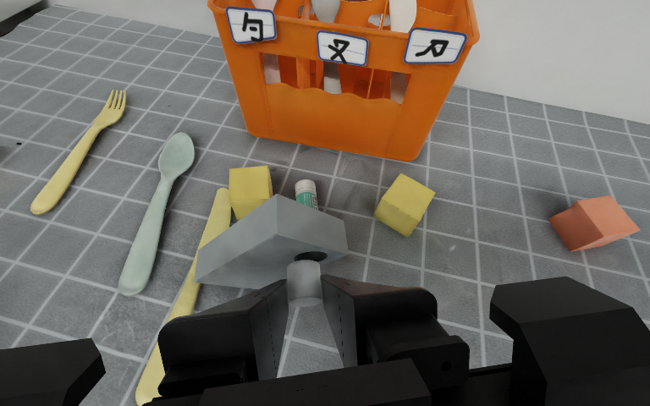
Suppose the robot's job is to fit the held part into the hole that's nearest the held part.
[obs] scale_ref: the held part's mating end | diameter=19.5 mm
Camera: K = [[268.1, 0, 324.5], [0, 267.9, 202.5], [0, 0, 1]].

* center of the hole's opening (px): (310, 257)
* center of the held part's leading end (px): (303, 266)
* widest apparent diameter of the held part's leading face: 32 px
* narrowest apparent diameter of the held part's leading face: 13 px
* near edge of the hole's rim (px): (310, 251)
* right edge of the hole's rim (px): (327, 256)
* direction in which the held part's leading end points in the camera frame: [-0.09, -0.80, 0.59]
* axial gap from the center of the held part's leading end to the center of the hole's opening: 5.1 mm
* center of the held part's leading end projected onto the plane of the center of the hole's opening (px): (302, 258)
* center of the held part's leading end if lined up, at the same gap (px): (311, 265)
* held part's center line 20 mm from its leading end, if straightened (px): (305, 301)
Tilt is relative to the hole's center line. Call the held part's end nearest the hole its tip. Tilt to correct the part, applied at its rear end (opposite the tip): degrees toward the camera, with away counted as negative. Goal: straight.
-6°
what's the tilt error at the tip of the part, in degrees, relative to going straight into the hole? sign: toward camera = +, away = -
-6°
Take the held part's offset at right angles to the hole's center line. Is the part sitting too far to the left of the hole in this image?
Yes
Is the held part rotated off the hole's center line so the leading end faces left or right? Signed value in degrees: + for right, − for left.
1
